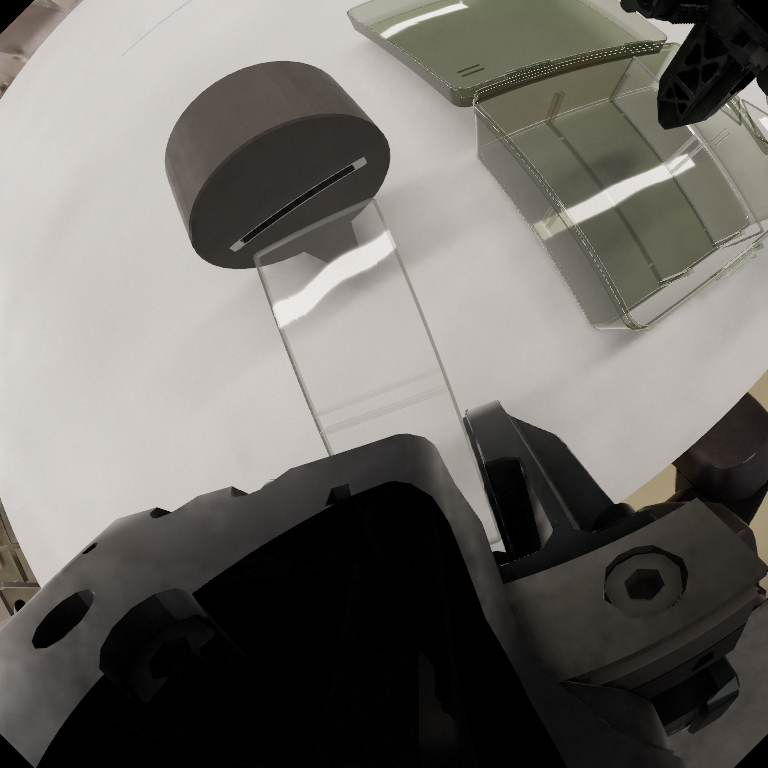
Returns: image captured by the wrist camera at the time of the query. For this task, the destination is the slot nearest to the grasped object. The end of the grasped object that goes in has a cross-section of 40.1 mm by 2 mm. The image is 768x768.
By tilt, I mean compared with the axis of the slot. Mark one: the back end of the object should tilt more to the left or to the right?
right
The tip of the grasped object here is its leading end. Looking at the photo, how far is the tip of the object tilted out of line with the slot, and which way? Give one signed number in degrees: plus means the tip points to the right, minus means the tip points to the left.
9°
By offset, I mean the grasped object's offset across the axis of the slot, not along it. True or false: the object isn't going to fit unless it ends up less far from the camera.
False
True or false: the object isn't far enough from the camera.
True
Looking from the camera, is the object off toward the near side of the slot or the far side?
Near side
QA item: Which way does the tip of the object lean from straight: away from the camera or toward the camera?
The tip leans 7° toward the camera.
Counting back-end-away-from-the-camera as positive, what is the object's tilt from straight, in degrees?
7 degrees
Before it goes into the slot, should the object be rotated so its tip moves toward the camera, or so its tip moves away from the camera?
It should be rotated so its tip moves away from the camera.
